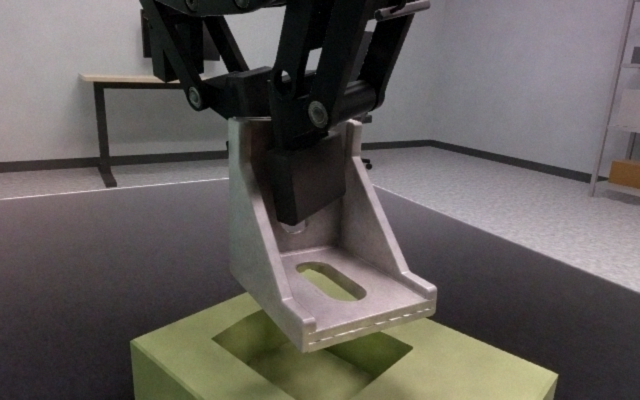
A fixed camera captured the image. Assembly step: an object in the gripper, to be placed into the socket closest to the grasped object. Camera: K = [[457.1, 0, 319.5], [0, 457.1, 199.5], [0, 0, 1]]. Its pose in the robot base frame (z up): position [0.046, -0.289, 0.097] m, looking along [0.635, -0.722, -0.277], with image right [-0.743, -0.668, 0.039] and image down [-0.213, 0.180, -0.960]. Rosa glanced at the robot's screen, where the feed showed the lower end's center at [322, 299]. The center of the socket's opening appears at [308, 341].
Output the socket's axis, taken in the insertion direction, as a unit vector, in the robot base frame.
[0.00, 0.00, -1.00]
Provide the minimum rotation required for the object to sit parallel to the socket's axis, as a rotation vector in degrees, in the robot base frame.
[-1, 1, 0]
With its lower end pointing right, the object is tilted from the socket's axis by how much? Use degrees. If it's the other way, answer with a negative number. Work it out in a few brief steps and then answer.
Lower end at [322, 299]
30 mm back along its center line: [331, 178]
If it were straight, that would be at [328, 178]
The difference has a component of 3.2 px right
At about 4.46 px/mm, that's 3.2 / 4.46 = 0.7 mm
Its back end leans asin(0.7 / 30) = 1° that way, so its lower end points left
Answer: -1
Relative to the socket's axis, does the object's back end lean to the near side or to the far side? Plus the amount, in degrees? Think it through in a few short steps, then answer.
If it were straight, the object would be seen about 62° from end-on
It's seen about 62° from end-on
Its back end leans 62 - 62 = 0°
Answer: 0 degrees
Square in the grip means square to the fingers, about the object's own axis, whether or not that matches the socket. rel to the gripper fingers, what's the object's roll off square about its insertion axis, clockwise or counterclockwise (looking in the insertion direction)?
clockwise
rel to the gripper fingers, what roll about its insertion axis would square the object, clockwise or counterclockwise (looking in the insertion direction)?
counterclockwise
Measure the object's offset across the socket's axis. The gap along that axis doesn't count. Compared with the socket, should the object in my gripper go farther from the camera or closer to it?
It should go farther from the camera.
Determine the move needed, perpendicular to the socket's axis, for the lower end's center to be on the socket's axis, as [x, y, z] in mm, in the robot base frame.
[6.7, -3.0, 0.0]
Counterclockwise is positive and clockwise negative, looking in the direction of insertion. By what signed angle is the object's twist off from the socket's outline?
-16°
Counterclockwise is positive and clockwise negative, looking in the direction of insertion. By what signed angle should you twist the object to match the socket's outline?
+16°
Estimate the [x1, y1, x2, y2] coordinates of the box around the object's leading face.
[274, 268, 382, 340]
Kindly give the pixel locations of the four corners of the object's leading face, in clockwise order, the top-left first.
[274, 273], [300, 268], [382, 331], [352, 340]
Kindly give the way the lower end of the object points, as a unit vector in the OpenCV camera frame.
[-0.06, 0.96, 0.26]
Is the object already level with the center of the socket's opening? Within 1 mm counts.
no
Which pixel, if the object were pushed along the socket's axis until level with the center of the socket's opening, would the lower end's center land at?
[320, 357]
